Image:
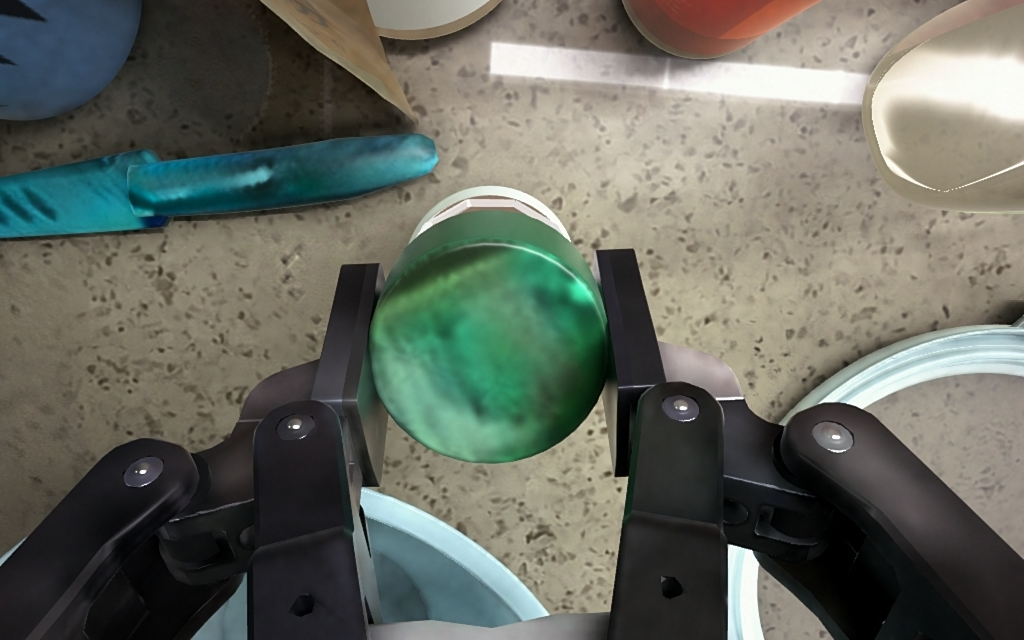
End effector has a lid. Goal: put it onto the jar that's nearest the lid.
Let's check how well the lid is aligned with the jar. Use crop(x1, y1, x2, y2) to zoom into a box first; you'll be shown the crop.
crop(280, 180, 690, 590)
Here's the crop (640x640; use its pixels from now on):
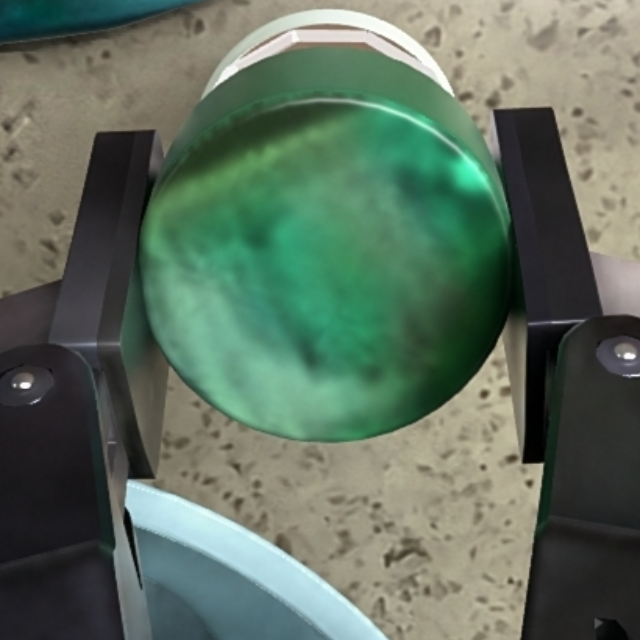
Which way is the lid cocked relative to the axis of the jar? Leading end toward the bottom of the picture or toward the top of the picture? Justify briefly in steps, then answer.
Leading end at (329, 217)
10 mm back along its center line: (328, 251)
If it were straight, that would be at (329, 230)
The difference has a component of 20.8 px toward the bottom of the picture
At about 8.84 px/mm, that's 20.8 / 8.84 = 2.4 mm
Its tail end leans asin(2.4 / 10) = 14° that way, so its leading end points toward the top of the picture
Answer: up
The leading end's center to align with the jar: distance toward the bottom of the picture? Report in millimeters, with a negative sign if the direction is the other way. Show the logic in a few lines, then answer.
Leading end at (329, 217), jar at (329, 171)
Gap along the axis ≈ 7.1 mm
Pushed straight on, it lands at (330, 209)
Its miss has a component of 37.3 px toward the bottom of the picture
Scale that way ≈ 7.91 px/mm
Offset = 37.3 / 7.91 = 4.7 mm
Answer: -4.7
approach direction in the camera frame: [-0.02, -0.15, 0.99]
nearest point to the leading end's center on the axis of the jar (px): (328, 178)
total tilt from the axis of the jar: 14 degrees
